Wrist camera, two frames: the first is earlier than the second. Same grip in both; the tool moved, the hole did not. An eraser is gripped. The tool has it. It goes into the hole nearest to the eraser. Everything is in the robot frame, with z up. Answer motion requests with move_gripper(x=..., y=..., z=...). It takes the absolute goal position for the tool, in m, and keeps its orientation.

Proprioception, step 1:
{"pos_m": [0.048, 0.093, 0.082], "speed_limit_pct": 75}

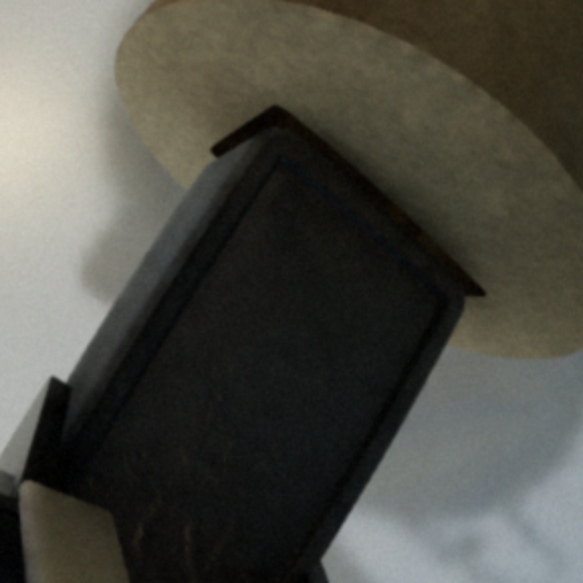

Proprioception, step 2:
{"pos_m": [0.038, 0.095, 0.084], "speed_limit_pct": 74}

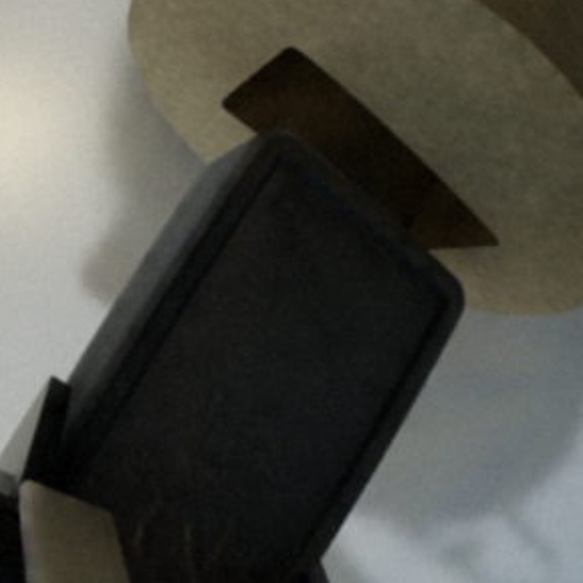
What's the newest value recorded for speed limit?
74%
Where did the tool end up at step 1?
[0.048, 0.093, 0.082]
